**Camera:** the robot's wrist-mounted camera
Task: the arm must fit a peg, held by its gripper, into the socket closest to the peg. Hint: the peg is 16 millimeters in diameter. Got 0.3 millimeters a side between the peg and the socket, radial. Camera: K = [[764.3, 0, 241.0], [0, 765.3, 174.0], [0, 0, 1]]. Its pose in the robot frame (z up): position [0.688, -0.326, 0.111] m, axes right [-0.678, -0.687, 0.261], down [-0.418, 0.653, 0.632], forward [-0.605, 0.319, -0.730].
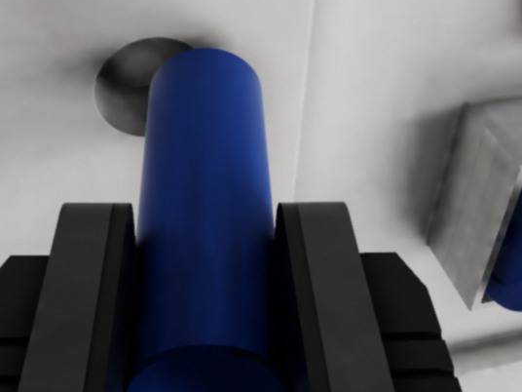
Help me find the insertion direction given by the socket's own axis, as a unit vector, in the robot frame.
[0.00, 0.00, -1.00]
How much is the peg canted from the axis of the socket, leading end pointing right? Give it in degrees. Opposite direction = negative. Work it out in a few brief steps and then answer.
Leading end at [206, 93]
30 mm back along its center line: [205, 250]
If it were straight, that would be at [265, 239]
The difference has a component of 60.0 px left
At about 8.77 px/mm, that's 60.0 / 8.77 = 6.8 mm
Its back end leans asin(6.8 / 30) = 13° that way, so its leading end points right
So: 13
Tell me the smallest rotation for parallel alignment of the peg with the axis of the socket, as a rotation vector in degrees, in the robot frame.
[10, -8, 0]
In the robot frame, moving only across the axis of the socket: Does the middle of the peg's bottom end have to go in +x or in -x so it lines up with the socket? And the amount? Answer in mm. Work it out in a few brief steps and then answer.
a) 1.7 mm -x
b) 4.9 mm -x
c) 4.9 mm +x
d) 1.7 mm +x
Move right ≈ -6.8 mm, along [-0.52, -0.86, 0.00]
Move away from the camera ≈ -1.6 mm, along [-0.86, 0.52, 0.00]
x: -6.8 × -0.52 + -1.6 × -0.86 = 4.9 mm
So: c
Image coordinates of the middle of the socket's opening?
[153, 89]
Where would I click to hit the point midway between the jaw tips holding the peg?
[206, 310]
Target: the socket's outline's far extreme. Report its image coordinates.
[170, 132]
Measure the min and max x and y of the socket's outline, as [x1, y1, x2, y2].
[94, 38, 210, 137]
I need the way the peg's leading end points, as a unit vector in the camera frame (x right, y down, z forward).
[-0.03, -0.67, 0.74]
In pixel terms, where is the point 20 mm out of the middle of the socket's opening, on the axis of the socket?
[182, 178]
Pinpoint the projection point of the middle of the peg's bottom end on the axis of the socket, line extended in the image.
[157, 101]
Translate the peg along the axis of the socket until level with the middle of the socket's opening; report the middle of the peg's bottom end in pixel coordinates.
[201, 82]
